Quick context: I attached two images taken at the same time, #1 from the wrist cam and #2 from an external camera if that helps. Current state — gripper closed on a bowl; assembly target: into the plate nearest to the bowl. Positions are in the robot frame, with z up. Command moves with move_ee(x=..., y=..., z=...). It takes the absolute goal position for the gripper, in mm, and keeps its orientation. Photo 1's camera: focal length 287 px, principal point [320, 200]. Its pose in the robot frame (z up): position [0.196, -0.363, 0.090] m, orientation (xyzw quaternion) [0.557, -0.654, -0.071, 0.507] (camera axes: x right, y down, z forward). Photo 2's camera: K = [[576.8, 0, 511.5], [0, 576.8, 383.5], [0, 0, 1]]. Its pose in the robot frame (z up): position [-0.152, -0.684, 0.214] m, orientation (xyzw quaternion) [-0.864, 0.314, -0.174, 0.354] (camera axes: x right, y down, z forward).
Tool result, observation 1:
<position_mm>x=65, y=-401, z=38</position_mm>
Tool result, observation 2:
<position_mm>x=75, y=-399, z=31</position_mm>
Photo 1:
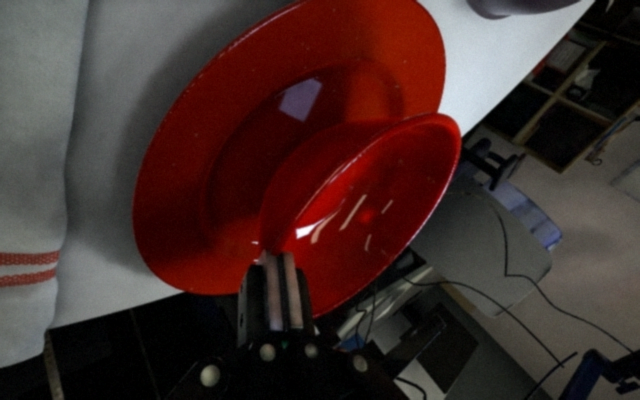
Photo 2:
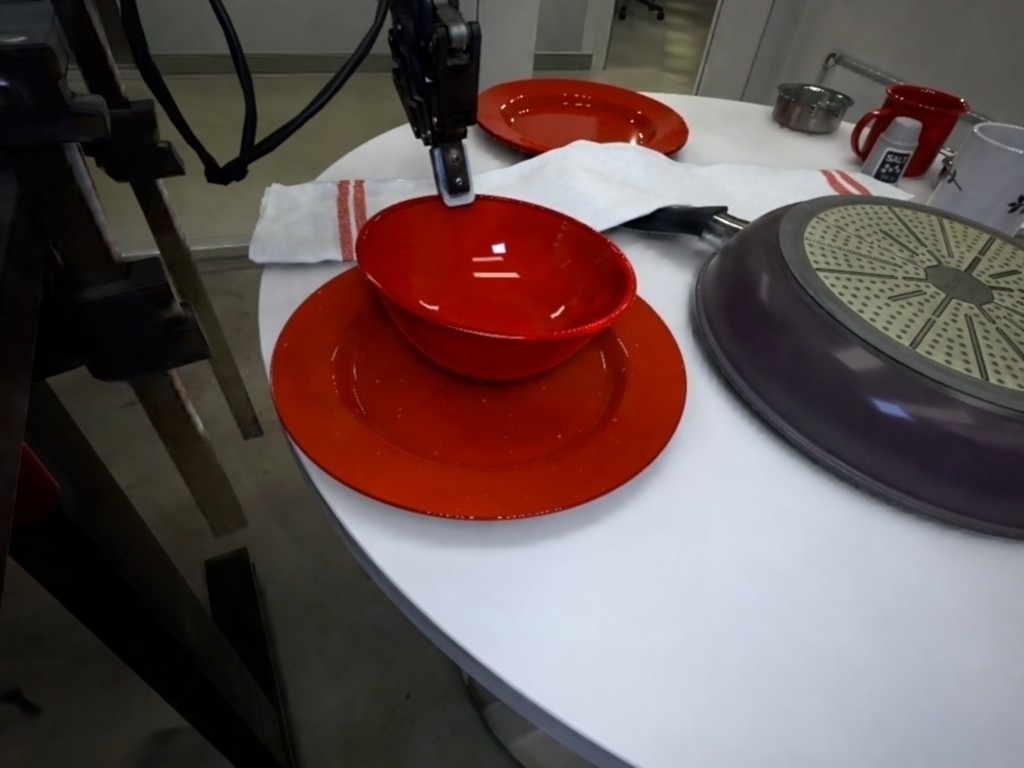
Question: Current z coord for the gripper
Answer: 31

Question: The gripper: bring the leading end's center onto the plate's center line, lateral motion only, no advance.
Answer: move_ee(x=67, y=-404, z=31)

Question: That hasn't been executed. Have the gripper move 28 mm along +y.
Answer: move_ee(x=75, y=-371, z=31)
